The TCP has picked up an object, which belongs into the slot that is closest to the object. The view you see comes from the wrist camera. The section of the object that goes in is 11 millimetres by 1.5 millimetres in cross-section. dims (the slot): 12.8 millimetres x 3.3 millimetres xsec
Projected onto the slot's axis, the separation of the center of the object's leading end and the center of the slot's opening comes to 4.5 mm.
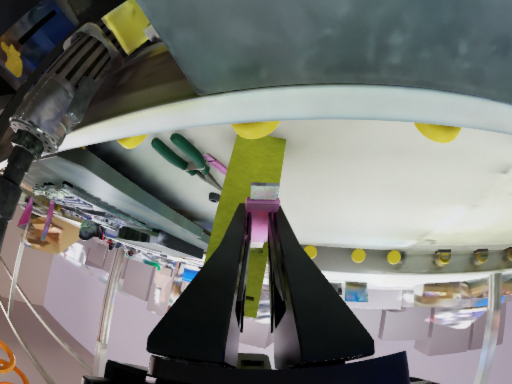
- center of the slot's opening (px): [255, 249]
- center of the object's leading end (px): [255, 246]
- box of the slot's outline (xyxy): [247, 246, 263, 253]
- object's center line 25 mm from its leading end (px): [256, 239]
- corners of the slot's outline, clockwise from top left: [247, 246], [263, 249], [262, 253], [247, 250]
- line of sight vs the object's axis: 13°
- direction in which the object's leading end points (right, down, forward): [-0.04, 0.44, 0.90]
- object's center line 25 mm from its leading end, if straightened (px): [257, 241]
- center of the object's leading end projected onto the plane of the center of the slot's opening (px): [255, 247]
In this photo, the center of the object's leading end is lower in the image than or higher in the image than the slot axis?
higher
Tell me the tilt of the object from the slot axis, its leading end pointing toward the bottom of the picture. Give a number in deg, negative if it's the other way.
+3
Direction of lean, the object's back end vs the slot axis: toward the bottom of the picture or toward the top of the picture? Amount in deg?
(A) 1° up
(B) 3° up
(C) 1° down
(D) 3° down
B
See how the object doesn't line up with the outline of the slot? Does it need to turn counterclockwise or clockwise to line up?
clockwise
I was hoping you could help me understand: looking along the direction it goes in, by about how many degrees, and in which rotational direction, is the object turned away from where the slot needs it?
9° counterclockwise
